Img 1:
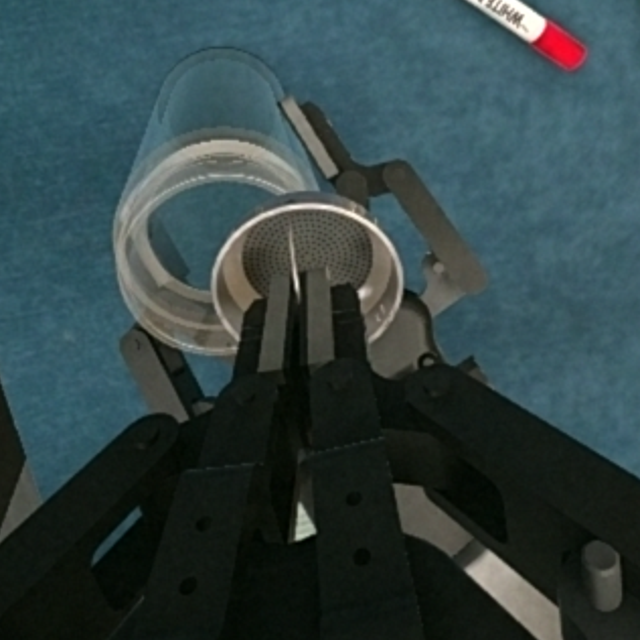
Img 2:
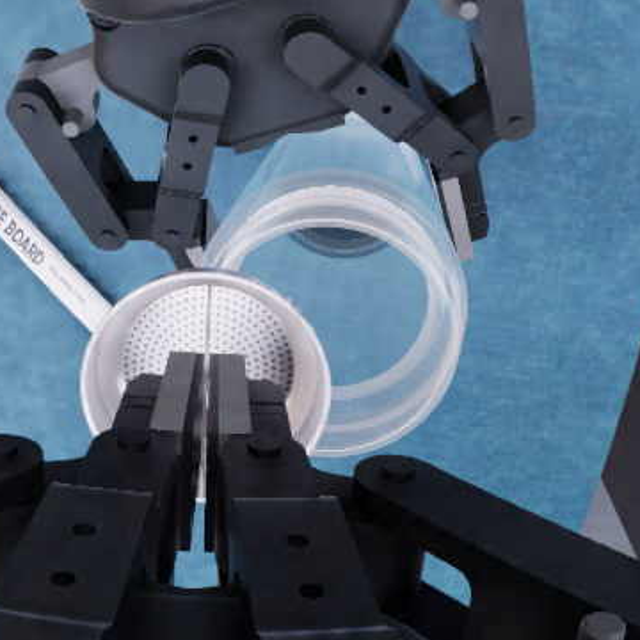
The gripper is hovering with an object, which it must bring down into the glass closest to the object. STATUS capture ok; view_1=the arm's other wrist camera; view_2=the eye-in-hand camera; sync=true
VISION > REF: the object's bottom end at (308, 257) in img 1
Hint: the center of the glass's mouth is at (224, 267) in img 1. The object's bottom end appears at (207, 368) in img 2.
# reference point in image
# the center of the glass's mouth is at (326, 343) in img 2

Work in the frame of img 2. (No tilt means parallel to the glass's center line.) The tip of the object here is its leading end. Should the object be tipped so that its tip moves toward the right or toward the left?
Its tip should move toward the right.
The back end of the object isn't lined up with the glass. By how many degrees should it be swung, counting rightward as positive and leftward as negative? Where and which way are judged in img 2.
-7°
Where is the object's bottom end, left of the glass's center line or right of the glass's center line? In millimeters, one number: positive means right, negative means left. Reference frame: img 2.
-23.9
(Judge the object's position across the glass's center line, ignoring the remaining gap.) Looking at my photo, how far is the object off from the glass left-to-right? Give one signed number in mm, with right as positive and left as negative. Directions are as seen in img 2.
-23.9 mm
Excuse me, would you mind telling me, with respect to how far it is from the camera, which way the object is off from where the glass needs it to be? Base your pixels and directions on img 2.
Too far from the camera
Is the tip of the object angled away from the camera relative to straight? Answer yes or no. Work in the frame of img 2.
yes
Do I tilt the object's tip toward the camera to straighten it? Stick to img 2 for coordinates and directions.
Yes.
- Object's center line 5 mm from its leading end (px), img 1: (308, 267)
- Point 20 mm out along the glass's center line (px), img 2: (321, 381)
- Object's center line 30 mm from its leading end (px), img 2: (201, 426)
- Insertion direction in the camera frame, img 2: [0.09, -0.23, 0.97]
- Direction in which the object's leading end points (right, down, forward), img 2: [-0.05, -0.16, 0.99]
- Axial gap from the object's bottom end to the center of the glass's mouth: 12.9 mm
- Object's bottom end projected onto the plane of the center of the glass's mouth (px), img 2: (218, 345)
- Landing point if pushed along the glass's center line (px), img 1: (302, 237)
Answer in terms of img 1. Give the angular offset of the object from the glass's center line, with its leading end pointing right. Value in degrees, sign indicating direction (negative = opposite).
7
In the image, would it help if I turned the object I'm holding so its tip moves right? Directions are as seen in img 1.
No
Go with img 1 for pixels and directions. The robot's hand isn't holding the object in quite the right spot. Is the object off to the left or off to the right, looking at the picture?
It's off to the right.
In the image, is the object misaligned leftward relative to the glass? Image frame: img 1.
No
